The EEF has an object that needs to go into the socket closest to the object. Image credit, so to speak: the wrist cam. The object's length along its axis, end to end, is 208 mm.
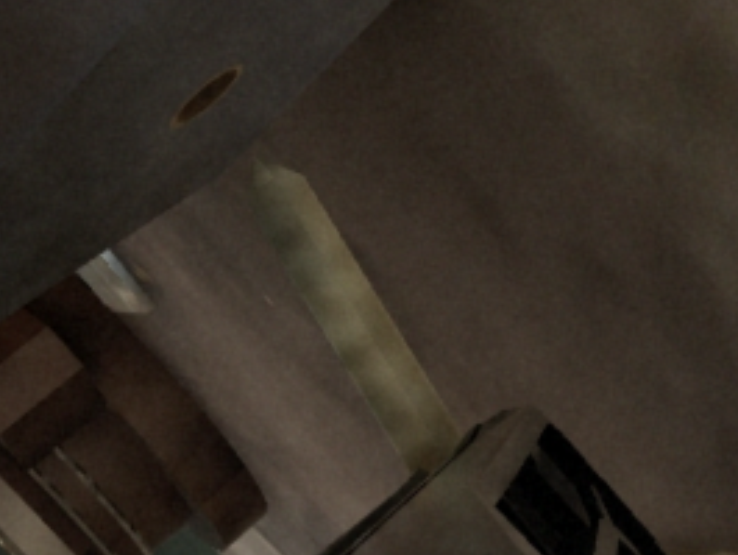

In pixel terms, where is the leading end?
[253, 154]
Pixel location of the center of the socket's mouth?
[206, 96]
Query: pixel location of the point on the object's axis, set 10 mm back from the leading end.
[331, 283]
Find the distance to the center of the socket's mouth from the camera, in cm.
10.1 cm
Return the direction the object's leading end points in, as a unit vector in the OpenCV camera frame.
[-0.53, -0.84, 0.14]
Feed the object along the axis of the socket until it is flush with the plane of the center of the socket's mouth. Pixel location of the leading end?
[217, 114]
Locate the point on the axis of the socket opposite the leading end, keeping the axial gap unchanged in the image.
[244, 138]
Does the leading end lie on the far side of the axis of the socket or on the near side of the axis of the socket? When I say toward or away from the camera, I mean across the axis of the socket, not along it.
far side
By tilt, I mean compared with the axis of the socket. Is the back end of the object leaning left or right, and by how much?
Left, 10°
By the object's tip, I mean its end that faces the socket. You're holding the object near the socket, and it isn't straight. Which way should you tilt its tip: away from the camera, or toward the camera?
toward
